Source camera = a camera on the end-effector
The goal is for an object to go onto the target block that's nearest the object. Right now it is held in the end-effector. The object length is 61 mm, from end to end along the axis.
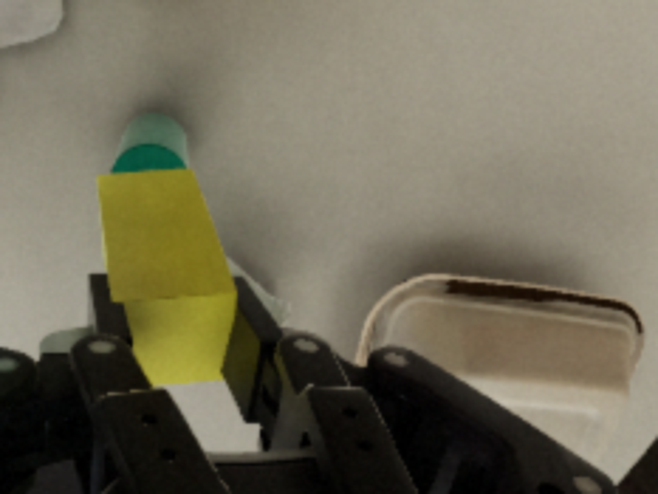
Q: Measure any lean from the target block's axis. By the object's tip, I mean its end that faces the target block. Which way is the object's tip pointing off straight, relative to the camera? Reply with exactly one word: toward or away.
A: toward

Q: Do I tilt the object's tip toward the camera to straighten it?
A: No.

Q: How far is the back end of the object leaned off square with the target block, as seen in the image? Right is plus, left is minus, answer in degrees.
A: 10°

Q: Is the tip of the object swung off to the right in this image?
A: No.

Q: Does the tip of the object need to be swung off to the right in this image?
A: Yes.

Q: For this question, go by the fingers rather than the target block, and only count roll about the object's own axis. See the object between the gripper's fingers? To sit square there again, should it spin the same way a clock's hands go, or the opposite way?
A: It should spin the same way as a clock's hands, by 7°.

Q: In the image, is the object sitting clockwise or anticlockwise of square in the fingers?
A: anticlockwise
